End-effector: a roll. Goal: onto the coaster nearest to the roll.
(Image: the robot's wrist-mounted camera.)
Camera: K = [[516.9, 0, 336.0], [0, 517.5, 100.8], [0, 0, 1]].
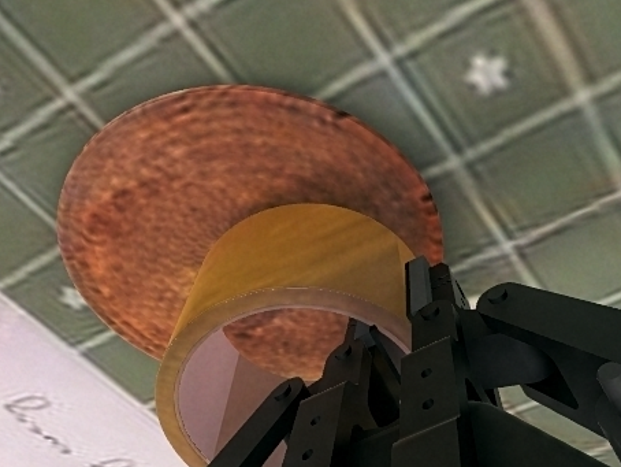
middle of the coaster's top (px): x=250, y=264
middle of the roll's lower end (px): x=311, y=305
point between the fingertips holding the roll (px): x=408, y=301
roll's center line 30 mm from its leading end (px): x=305, y=367
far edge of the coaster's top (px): x=235, y=385
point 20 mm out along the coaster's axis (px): x=240, y=303
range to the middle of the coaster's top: 22.2 cm
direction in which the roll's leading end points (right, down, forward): [0.02, -0.32, 0.95]
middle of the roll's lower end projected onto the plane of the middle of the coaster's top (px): x=313, y=283
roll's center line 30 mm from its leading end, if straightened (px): x=305, y=376
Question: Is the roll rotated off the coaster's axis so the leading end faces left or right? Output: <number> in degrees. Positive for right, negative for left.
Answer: +1
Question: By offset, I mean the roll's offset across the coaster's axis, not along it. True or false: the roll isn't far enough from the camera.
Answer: False
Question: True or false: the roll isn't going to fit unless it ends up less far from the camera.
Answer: True
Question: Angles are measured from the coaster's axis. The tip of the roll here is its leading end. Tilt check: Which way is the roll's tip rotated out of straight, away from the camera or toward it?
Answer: The tip is rotated 8° away from the camera.
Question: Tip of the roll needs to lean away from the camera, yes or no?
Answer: No
